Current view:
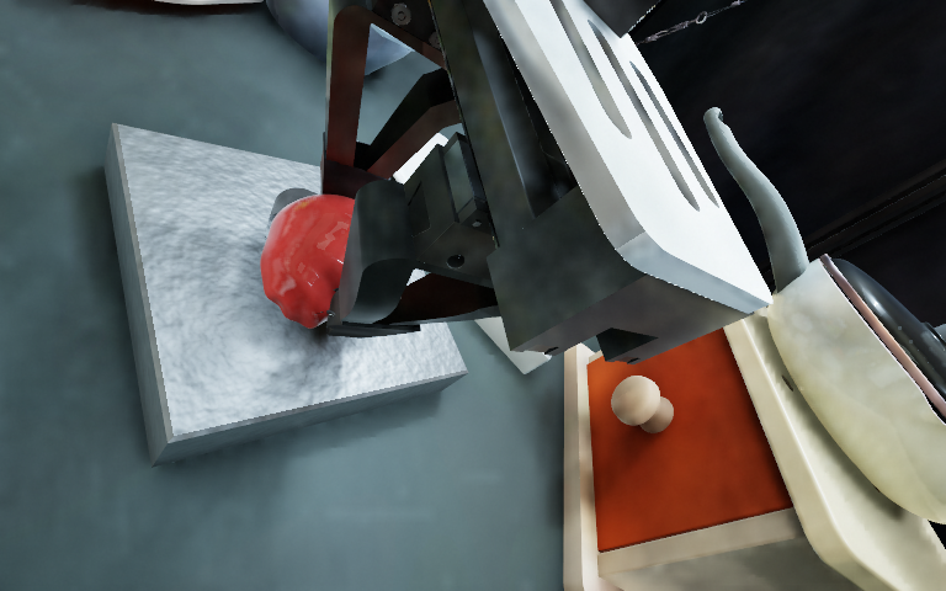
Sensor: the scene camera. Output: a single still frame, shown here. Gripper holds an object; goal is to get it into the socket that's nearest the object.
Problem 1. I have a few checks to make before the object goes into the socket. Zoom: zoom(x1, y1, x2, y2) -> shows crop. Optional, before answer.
zoom(130, 200, 490, 560)
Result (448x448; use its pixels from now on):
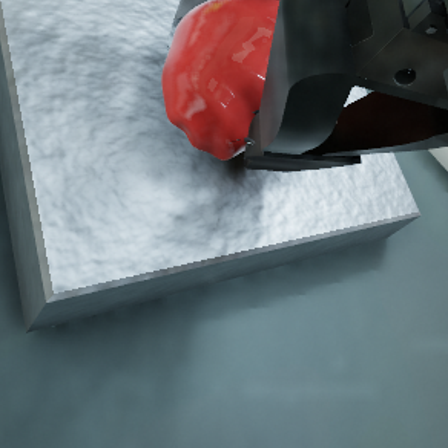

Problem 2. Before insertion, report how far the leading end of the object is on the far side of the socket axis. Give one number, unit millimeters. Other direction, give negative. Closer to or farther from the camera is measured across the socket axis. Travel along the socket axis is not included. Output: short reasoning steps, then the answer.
Lower end at (248, 91), socket at (249, 51)
Gap along the axis ≈ 8.5 mm
Pushed straight in, it lands at (236, 106)
Its miss has a component of 52.6 px toward the camera
Scale that way ≈ 2.2 px/mm
Offset = 52.6 / 2.2 = 23.9 mm
=> -23.9

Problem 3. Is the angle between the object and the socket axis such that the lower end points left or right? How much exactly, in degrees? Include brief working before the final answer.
Lower end at (248, 91)
10 mm back along its center line: (265, 74)
If it were straight, that would be at (263, 72)
The difference has a component of 3.8 px right
At about 3.59 px/mm, that's 3.8 / 3.59 = 1.1 mm
Its upper end leans asin(1.1 / 10) = 6° that way, so its lower end points left
=> 6° left
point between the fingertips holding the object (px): (253, 88)
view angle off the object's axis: 44°
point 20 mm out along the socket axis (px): (276, 14)
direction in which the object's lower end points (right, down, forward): [-0.70, 0.45, 0.56]
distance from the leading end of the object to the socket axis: 24.9 mm
